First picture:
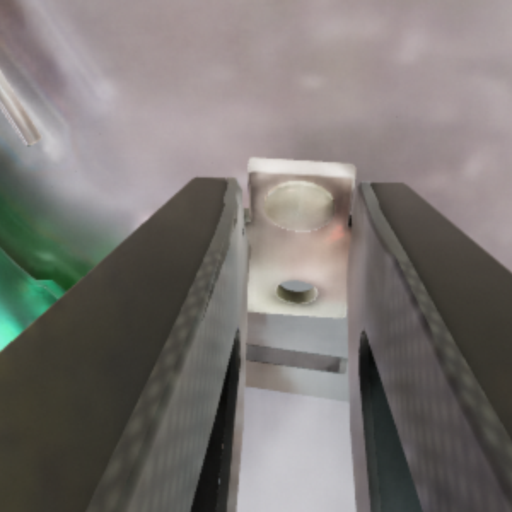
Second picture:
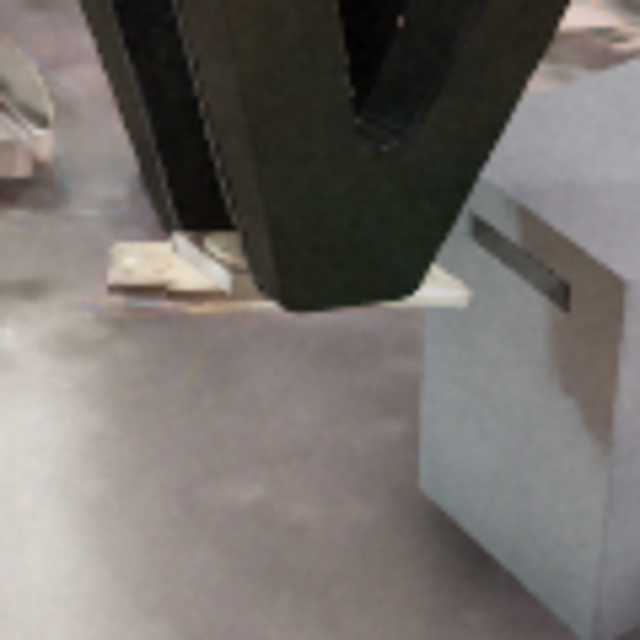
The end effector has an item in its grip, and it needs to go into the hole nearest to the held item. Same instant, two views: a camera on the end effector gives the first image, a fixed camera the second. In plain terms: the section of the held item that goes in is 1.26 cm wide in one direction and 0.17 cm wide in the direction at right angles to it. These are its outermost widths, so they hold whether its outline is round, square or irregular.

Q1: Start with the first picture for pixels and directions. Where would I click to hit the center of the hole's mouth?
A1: (290, 358)
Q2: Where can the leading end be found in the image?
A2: (295, 310)
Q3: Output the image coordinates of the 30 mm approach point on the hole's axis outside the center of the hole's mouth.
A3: (296, 153)
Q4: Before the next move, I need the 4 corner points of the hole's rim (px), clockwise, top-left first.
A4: (244, 344), (341, 358), (338, 372), (238, 358)
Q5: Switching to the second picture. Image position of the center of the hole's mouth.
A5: (516, 259)
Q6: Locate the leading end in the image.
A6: (430, 271)
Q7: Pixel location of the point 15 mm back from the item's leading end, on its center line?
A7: (299, 265)
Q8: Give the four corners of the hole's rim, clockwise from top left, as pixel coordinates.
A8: (472, 212), (564, 282), (562, 308), (471, 238)
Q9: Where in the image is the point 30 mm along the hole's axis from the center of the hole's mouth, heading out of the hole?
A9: (248, 369)
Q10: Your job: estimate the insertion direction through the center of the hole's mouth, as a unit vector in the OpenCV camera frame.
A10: [0.84, -0.32, 0.44]
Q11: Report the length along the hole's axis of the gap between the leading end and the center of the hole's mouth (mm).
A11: 9.6
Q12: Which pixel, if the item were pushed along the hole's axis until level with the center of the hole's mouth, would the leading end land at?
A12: (511, 238)
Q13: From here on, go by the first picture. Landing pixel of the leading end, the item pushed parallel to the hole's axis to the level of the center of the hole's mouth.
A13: (293, 368)
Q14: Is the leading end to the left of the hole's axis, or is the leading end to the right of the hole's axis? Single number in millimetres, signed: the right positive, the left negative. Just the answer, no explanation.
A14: 0.5
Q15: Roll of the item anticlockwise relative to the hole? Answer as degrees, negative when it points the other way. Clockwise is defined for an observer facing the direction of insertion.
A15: 7
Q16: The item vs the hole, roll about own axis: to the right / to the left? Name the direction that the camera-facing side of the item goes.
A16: right
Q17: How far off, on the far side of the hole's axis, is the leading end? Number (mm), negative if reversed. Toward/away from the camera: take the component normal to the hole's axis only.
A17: -2.0
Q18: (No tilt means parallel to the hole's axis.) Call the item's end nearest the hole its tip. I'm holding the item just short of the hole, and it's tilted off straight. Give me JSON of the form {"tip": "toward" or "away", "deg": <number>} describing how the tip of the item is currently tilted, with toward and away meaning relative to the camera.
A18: {"tip": "away", "deg": 22}
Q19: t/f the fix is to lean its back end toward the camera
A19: false
